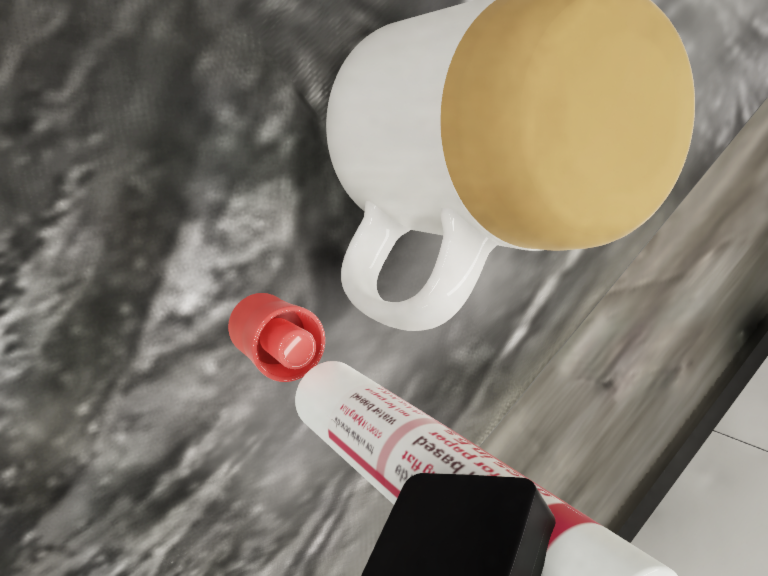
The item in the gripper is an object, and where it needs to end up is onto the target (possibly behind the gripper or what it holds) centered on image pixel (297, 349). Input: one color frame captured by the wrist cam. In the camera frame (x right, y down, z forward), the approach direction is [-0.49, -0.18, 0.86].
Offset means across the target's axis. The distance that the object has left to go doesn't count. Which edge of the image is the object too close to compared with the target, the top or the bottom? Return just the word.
bottom
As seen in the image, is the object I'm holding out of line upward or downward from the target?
downward
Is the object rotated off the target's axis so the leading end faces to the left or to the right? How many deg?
0°
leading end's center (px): (327, 394)
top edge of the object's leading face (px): (326, 360)
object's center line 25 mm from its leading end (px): (377, 432)
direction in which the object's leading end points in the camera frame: [-0.49, -0.18, 0.85]
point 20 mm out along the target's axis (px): (334, 374)
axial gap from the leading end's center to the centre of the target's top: 2.1 mm
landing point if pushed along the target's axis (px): (323, 391)
